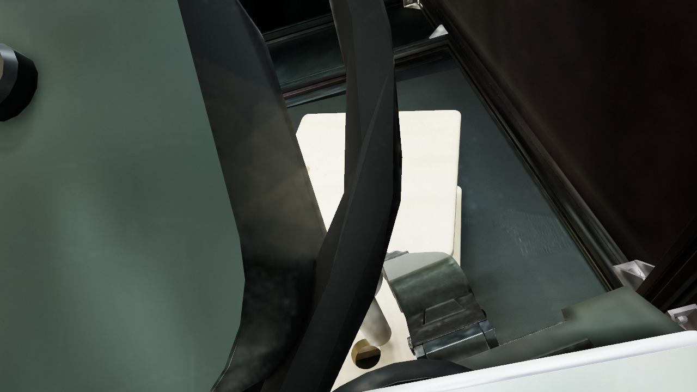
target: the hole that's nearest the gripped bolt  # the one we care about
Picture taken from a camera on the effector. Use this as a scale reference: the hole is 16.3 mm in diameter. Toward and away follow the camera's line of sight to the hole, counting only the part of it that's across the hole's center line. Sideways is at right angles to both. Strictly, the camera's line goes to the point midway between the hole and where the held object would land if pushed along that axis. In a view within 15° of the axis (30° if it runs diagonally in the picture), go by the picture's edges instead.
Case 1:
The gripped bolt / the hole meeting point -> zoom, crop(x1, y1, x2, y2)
crop(340, 292, 440, 392)
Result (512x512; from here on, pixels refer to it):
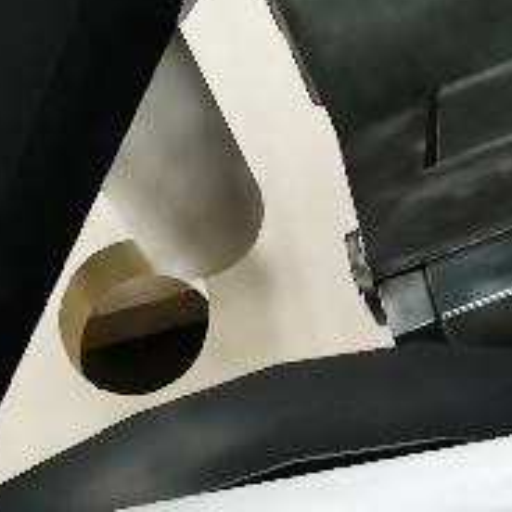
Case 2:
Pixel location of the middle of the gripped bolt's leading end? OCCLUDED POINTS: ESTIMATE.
(202, 219)
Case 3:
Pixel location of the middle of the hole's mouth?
(133, 315)
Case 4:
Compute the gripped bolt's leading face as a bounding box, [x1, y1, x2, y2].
[140, 160, 265, 281]
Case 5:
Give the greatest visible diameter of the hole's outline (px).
158
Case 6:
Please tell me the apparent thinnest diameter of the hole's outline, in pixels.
148
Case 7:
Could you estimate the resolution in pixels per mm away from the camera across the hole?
9.3
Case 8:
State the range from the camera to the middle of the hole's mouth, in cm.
23.8 cm
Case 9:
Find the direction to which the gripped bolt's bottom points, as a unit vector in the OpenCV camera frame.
[0.36, 0.73, 0.59]
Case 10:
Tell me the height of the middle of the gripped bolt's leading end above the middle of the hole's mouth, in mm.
11.0
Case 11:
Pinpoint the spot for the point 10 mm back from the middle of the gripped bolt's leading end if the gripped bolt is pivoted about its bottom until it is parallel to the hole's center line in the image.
(187, 184)
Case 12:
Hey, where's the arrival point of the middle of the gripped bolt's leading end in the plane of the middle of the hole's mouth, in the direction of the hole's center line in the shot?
(217, 256)
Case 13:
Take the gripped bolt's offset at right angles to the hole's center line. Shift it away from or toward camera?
Toward
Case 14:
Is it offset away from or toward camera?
Away
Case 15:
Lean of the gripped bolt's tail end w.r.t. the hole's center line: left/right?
left
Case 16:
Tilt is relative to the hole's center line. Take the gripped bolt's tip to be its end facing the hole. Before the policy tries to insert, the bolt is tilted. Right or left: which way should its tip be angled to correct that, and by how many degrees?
Left, 3.9 degrees
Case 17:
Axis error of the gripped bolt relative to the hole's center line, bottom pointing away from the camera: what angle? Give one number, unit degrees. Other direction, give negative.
-14.1
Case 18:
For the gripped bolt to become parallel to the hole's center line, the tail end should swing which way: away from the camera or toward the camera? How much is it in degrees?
14.1° toward
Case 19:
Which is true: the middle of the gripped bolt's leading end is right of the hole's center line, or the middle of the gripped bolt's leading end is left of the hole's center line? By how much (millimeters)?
10.9 mm right
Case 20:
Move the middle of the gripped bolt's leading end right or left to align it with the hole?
left
